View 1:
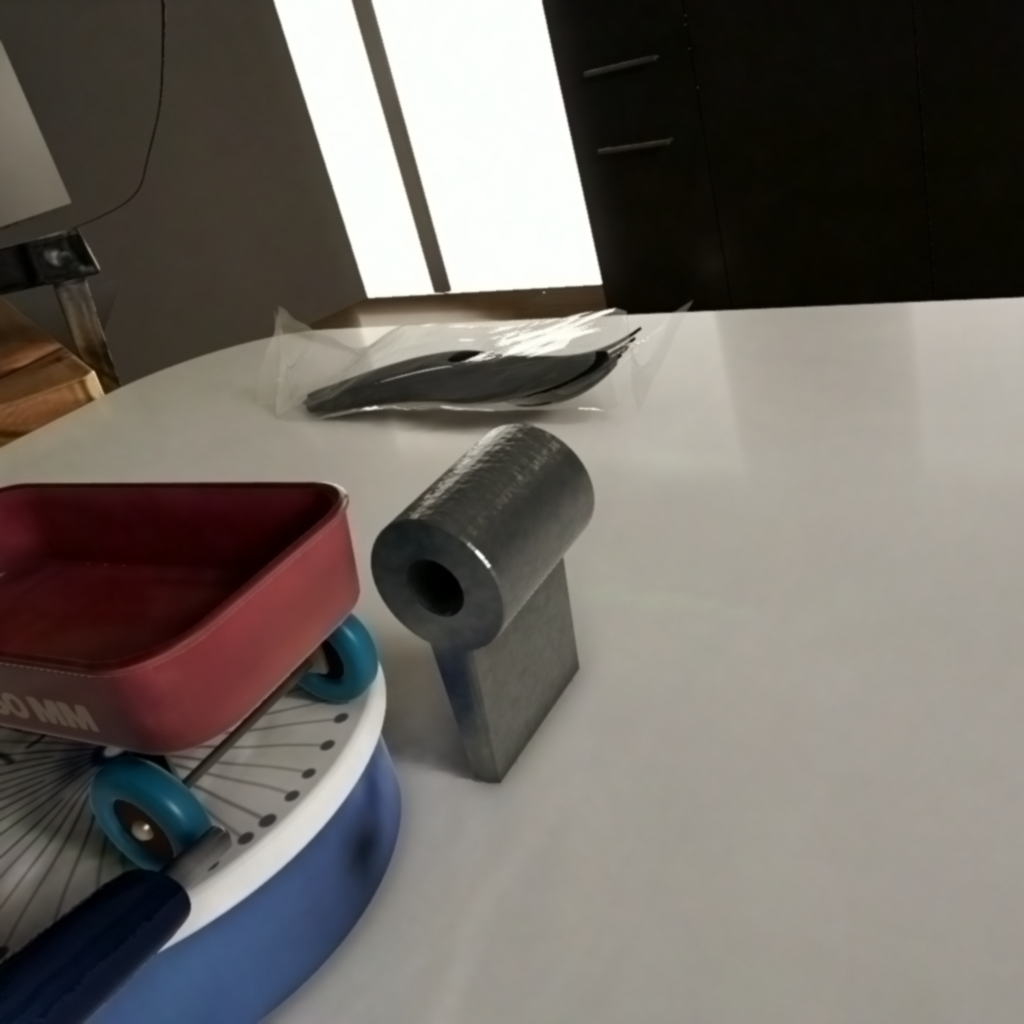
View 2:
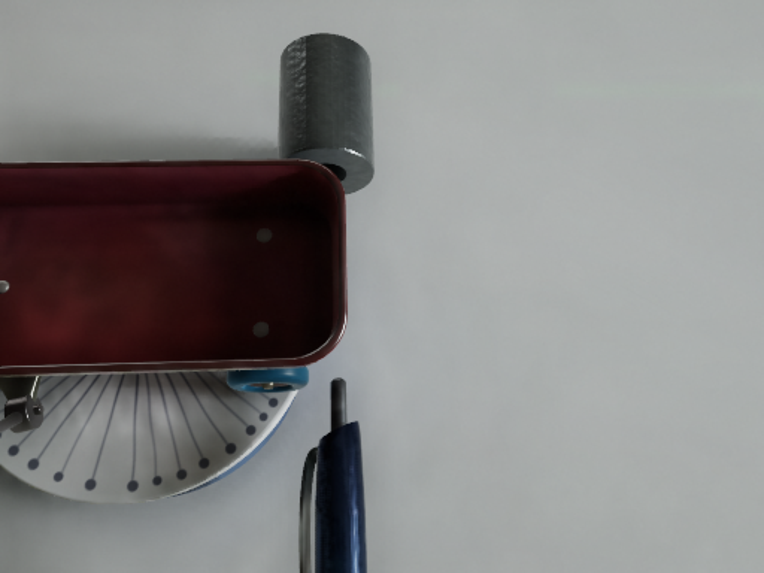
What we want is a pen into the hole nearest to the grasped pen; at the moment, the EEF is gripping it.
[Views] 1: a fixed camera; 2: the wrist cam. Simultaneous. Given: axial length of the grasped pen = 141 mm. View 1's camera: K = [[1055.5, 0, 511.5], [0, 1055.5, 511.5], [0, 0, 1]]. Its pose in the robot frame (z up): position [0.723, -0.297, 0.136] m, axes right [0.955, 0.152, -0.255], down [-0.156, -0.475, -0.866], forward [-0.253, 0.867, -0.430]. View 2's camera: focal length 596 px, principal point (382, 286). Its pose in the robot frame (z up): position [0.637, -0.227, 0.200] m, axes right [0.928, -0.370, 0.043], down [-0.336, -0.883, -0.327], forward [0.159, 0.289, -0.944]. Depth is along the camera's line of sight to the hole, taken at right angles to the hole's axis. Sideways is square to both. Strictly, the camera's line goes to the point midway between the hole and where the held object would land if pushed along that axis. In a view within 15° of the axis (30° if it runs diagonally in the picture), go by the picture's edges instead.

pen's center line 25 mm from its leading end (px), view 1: (75, 965)
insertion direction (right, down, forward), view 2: [-0.03, -0.94, 0.33]
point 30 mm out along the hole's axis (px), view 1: (336, 693)
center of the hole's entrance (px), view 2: (326, 174)
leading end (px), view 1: (225, 833)
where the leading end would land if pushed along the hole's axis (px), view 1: (448, 591)
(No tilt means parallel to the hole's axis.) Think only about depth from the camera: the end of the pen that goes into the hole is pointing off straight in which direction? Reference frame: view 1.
Away from the camera
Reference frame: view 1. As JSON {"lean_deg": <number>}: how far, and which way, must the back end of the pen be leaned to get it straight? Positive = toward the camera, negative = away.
{"lean_deg": -5}
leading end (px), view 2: (338, 378)
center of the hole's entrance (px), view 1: (435, 588)
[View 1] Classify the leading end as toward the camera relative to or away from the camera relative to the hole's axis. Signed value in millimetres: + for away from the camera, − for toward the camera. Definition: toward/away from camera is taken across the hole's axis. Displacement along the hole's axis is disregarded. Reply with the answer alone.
-2.0
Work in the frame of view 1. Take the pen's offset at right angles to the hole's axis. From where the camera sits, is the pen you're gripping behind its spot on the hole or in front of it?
In front
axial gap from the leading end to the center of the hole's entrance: 59.4 mm
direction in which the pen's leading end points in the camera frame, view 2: [-0.05, -0.89, 0.45]
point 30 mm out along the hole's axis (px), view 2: (326, 271)
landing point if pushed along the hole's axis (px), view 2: (336, 174)
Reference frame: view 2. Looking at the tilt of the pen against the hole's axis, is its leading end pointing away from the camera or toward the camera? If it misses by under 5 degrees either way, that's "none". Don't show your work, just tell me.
away
